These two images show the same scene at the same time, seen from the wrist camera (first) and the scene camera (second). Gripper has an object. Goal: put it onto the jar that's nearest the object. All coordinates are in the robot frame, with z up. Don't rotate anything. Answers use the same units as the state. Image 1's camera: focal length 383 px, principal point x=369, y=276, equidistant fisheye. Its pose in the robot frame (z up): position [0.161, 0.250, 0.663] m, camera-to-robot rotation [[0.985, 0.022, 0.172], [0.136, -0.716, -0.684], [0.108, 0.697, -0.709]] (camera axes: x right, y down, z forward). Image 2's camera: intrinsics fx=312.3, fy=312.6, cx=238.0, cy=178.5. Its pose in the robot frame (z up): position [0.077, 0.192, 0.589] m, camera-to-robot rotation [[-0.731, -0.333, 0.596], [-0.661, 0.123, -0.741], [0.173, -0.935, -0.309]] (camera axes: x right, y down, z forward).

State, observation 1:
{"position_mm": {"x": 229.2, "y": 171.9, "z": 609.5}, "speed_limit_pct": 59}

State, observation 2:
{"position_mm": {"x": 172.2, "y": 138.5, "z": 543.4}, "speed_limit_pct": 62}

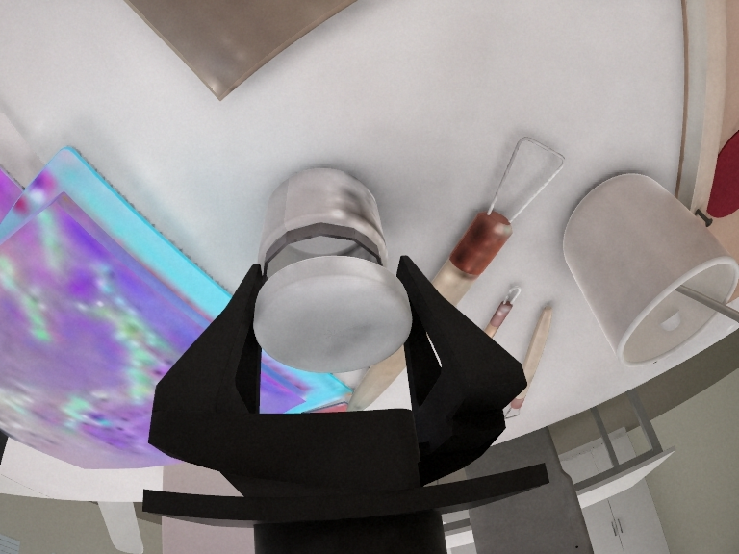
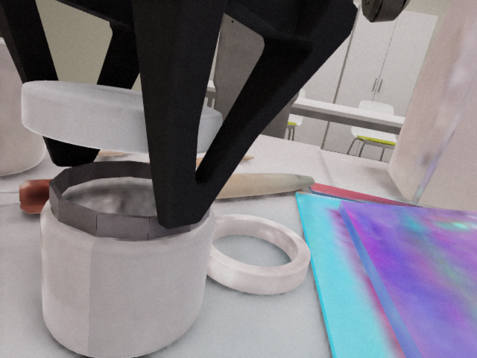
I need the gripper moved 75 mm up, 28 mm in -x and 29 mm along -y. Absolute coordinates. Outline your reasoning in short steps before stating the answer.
Now at {"x": 172.2, "y": 138.5, "z": 543.4}
Move by {"x": -28.0, "y": -29.0, "z": 75.0}
x: 172.2 - 28.0 = 144.2
y: 138.5 - 29.0 = 109.5
z: 543.4 + 75.0 = 618.4
So: {"x": 144.2, "y": 109.5, "z": 618.4}

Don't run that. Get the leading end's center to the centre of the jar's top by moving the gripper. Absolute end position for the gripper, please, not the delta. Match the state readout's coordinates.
{"x": 169.4, "y": 135.9, "z": 524.3}
